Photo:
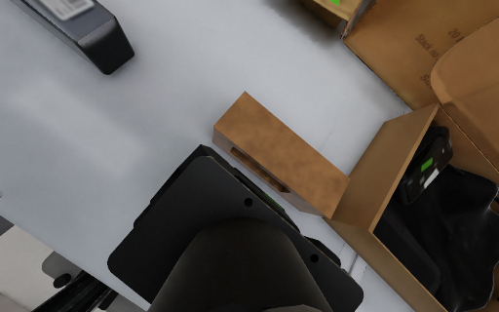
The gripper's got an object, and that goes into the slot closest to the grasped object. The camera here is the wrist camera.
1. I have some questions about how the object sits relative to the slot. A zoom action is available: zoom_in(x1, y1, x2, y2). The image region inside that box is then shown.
zoom_in(170, 110, 320, 260)
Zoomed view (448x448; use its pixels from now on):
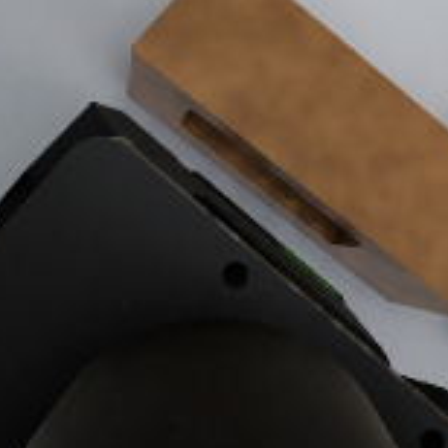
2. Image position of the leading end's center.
(264, 234)
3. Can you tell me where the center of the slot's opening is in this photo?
(267, 182)
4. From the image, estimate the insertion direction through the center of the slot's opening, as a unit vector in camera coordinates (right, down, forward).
[0.58, -0.76, 0.29]
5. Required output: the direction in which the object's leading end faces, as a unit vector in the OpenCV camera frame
[0.62, -0.73, 0.29]
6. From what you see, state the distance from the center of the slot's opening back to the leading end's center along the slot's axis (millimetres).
15.4 mm
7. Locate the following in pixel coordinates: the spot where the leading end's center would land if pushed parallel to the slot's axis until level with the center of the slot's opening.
(287, 199)
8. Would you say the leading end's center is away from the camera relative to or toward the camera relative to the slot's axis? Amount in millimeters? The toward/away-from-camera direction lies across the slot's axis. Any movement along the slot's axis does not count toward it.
Unclear from this view: somewhere between 11.0 mm toward and 6.0 mm away. I'd look again from closer, or from another side.
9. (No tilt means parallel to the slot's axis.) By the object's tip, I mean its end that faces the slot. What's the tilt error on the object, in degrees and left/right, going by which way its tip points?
3° right
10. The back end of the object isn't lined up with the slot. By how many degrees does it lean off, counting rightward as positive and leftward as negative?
-3°
